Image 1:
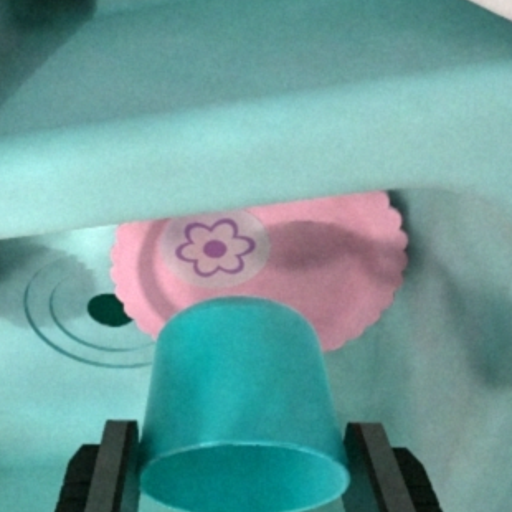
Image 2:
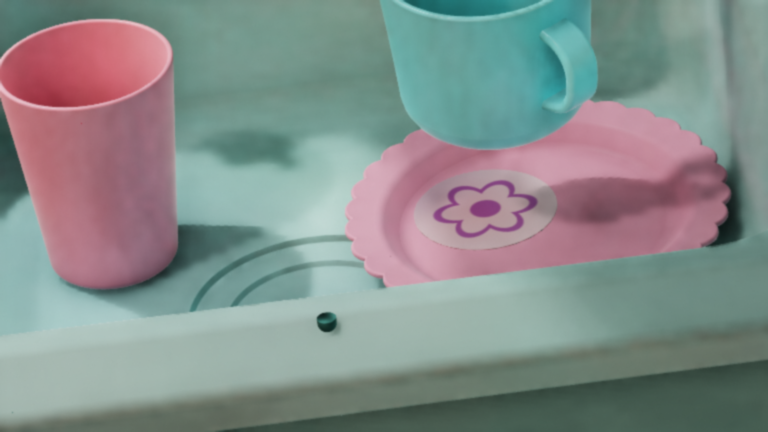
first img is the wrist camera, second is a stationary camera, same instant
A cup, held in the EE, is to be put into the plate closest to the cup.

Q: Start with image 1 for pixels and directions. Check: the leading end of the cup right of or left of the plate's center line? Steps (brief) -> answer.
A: Leading end at (235, 334), plate at (249, 278)
Gap along the axis ≈ 26.0 mm
Pushed straight in, it lands at (232, 270)
Its miss has a component of 16.5 px left
Scale that way ≈ 3.24 px/mm
Offset = 16.5 / 3.24 = 5.1 mm
Final answer: left

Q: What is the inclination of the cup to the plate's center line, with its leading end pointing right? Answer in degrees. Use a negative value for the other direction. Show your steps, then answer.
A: Leading end at (235, 334)
30 mm back along its center line: (239, 437)
If it were straight, that would be at (240, 431)
The difference has a component of 1.5 px left
At about 4.19 px/mm, that's 1.5 / 4.19 = 0.4 mm
Its back end leans asin(0.4 / 30) = 1° that way, so its leading end points right
Final answer: 1

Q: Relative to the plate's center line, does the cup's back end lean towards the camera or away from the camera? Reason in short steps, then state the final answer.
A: If it were straight, the cup would be seen about 49° from end-on
It's seen about 56° from end-on
Its back end leans 56 - 49 = 7° away from the camera, so its leading end points towards the camera
Final answer: away

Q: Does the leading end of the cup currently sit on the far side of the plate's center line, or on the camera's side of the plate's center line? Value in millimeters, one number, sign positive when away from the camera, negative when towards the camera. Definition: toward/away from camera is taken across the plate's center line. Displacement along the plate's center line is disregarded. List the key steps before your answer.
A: Image 1: leading end at (235, 334), plate at (249, 278)
Image 2: leading end at (497, 102), plate at (528, 203)
Let g be the gap along the axis, d the offset away from image 1's camera, and s the offset to the right in image 1
s ≈ -5.1 mm
In image 1 it looks 15.0 mm out along the axis: 0.69 g + 0.72 d + 0.02 s = 15.0
In image 2 it looks 24.0 mm out along the axis: 0.84 g - 0.55 d + 0.01 s = 24.0
Solving: g = 26.0 mm, d = -4.0 mm
Final answer: -4.0
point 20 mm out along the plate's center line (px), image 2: (522, 131)
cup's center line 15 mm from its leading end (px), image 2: (491, 50)
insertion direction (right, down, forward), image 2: [0.10, 0.83, 0.55]
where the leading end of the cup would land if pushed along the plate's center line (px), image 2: (505, 196)

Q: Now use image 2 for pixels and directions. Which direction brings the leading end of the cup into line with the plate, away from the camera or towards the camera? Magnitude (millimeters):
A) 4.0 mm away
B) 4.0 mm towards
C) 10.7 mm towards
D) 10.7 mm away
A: B
